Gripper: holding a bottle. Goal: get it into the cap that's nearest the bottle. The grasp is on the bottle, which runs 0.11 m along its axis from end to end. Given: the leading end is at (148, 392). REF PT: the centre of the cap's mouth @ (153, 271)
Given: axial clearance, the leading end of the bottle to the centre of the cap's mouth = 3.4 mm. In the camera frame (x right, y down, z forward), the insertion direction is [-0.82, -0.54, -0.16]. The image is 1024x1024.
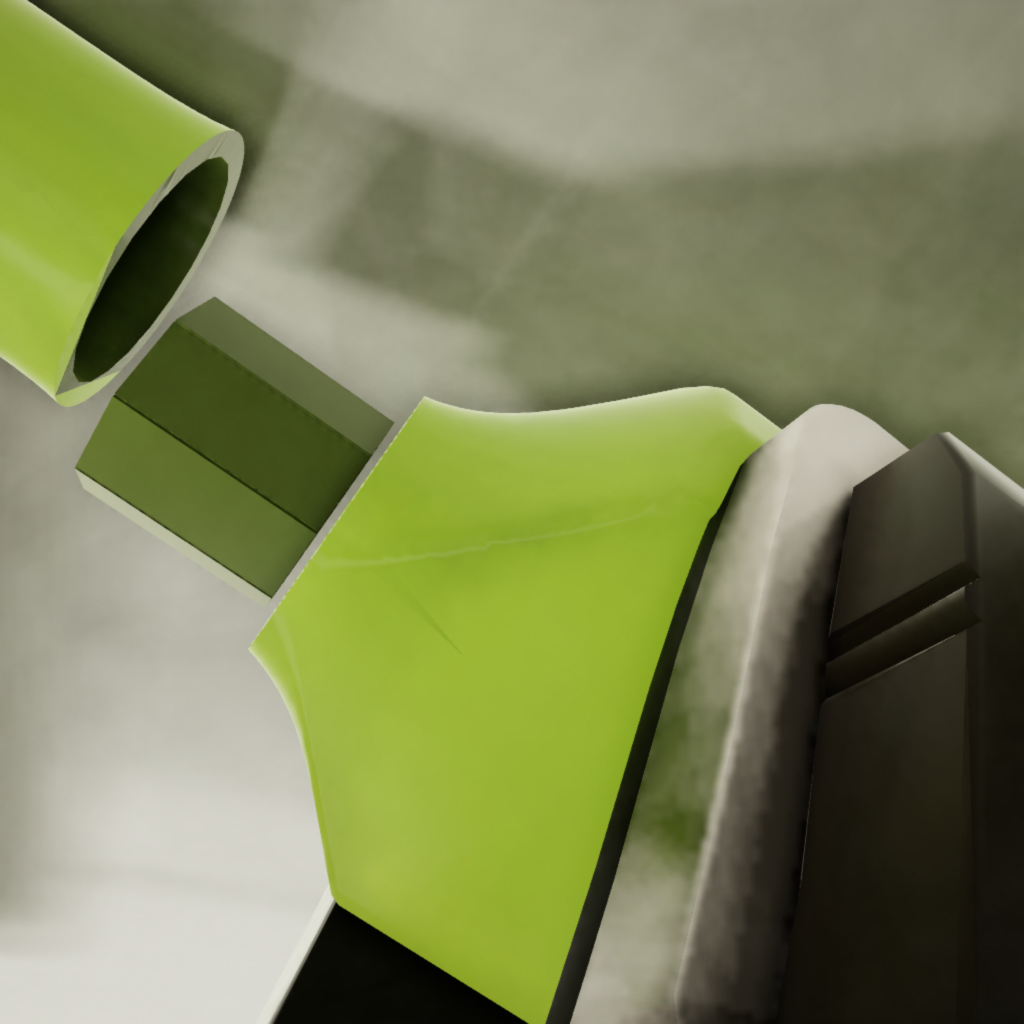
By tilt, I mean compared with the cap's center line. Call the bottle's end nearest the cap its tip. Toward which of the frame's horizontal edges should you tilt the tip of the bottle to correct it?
Toward the bottom edge
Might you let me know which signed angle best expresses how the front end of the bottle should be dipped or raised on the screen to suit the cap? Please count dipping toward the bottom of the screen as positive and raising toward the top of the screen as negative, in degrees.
+2°
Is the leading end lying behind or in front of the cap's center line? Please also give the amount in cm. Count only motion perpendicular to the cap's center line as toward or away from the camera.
Behind, 0.17 cm
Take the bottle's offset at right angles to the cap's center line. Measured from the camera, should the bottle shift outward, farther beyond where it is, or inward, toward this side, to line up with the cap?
Inward
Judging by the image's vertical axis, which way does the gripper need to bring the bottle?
Up
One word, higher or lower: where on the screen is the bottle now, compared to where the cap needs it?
lower
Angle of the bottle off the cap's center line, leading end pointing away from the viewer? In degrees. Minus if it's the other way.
+1
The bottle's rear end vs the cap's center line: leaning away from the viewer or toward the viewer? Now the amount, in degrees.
Toward, 1 degree
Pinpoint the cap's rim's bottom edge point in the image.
(79, 382)
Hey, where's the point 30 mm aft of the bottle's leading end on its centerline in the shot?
(534, 656)
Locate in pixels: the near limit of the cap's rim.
(126, 245)
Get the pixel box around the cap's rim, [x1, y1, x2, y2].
[72, 157, 228, 379]
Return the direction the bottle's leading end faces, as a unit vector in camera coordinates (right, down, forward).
[-0.81, -0.57, -0.14]
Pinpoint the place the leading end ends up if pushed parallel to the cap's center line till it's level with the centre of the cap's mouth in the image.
(100, 362)
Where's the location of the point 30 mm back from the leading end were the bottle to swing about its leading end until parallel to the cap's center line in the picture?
(540, 642)
